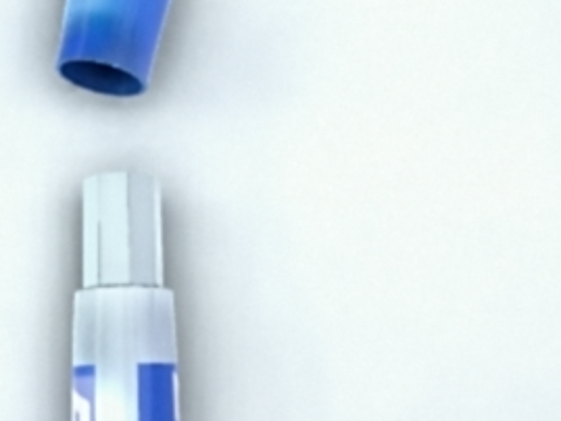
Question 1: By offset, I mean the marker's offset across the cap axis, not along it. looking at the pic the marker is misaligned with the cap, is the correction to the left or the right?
to the left
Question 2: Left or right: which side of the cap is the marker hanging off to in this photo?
right
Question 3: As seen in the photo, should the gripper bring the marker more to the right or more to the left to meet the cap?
It should bring it more to the left.
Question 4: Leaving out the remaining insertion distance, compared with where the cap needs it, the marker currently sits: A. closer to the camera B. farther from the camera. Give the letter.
B
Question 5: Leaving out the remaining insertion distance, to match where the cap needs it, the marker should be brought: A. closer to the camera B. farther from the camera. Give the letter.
A
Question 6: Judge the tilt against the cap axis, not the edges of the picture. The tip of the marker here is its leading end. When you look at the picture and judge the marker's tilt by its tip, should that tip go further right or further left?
The tip should go further right.
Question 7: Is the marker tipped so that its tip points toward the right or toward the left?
Its tip points toward the left.
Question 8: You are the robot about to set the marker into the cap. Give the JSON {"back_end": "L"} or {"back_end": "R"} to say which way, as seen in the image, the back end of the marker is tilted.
{"back_end": "R"}
